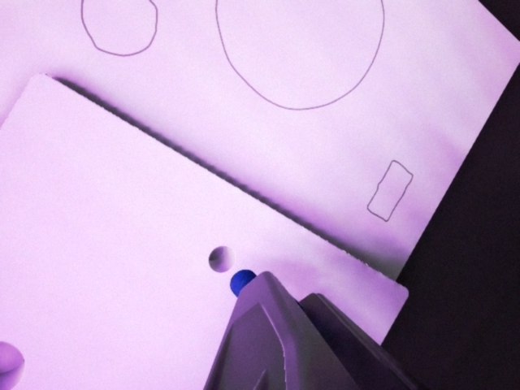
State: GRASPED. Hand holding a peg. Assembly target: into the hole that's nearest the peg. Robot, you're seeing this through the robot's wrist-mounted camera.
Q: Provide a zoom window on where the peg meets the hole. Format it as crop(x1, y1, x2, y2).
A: crop(190, 200, 290, 300)
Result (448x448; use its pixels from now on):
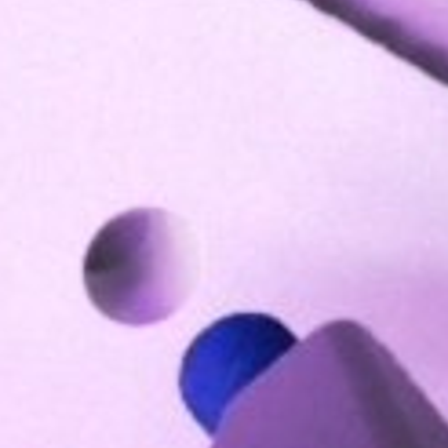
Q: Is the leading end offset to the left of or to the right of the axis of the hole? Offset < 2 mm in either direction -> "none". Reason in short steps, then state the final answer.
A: Leading end at (237,369), hole at (144,266)
Gap along the axis ≈ 26.3 mm
Pushed straight in, it lands at (124,252)
Its miss has a component of 19.9 px to the left
Scale that way ≈ 13.34 px/mm
Offset = 19.9 / 13.34 = 1.5 mm
Answer: none
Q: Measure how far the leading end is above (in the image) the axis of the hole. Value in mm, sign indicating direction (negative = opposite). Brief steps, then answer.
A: Leading end at (237,369), hole at (144,266)
Gap along the axis ≈ 26.3 mm
Pushed straight in, it lands at (124,252)
Its miss has a component of 16.7 px toward the top of the picture
Scale that way ≈ 13.22 px/mm
Offset = 16.7 / 13.22 = 1.3 mm
Answer: 1.3
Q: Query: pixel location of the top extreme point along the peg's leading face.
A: (237,308)
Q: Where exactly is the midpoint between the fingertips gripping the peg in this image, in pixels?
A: (403,405)
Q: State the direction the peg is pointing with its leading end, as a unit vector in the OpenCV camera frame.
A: [-0.34, -0.17, 0.93]
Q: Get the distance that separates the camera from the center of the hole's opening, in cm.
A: 16.7 cm
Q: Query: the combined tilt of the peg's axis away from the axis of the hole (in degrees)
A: 0
